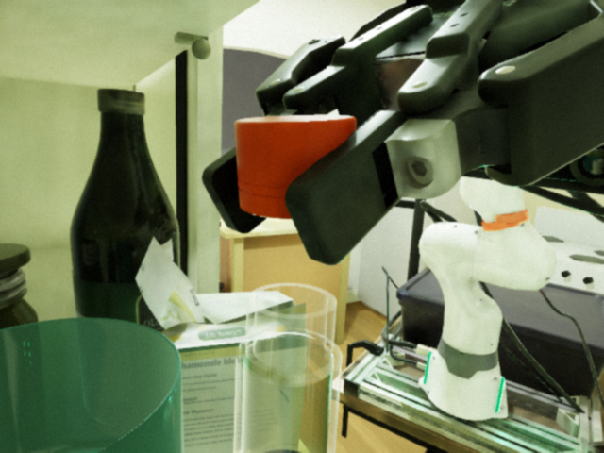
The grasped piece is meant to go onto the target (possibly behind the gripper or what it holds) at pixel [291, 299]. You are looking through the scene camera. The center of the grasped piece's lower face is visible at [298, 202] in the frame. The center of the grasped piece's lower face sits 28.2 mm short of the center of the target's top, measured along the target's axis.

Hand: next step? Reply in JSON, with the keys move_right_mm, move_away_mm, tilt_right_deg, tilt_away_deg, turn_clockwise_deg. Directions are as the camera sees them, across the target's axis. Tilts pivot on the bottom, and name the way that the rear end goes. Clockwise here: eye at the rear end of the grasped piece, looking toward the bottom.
{"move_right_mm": -0.4, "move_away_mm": -0.1, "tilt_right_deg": 5, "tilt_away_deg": 5, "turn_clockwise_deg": 0}
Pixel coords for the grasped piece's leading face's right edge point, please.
[355, 201]
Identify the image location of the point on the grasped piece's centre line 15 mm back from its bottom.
[296, 147]
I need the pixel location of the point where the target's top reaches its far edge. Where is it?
[292, 282]
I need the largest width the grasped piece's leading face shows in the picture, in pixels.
116
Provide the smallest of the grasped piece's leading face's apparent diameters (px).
30
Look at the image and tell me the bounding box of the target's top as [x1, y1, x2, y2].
[246, 283, 337, 319]
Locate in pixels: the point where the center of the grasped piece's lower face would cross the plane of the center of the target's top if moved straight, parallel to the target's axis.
[293, 299]
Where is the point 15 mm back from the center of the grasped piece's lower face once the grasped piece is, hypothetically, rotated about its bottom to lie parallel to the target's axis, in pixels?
[300, 147]
